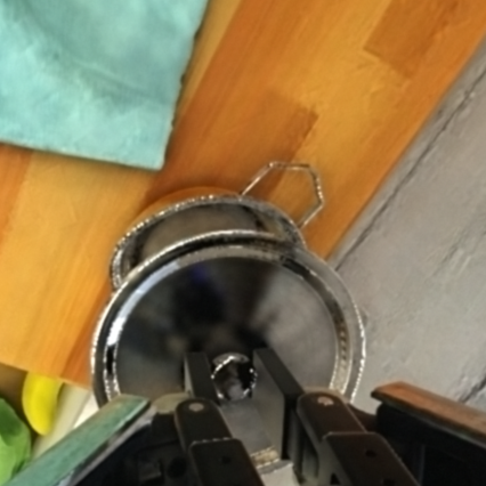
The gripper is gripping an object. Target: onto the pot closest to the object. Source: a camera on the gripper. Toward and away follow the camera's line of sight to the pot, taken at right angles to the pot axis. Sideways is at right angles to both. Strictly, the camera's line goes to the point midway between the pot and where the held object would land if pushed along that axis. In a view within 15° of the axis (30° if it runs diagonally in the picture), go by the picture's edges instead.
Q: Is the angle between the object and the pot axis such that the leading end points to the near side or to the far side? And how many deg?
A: Far side, 13.4 deg

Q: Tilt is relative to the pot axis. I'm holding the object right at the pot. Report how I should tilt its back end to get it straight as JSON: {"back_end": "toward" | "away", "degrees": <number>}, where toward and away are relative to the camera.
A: {"back_end": "away", "degrees": 13.4}

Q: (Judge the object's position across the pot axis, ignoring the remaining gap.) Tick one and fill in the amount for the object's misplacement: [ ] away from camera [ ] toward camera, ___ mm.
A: Toward camera, 10.9 mm

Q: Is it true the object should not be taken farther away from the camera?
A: No

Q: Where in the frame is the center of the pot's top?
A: x=209, y=288

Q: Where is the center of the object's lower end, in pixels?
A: x=225, y=364

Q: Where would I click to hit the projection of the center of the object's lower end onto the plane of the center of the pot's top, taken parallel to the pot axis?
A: x=193, y=274
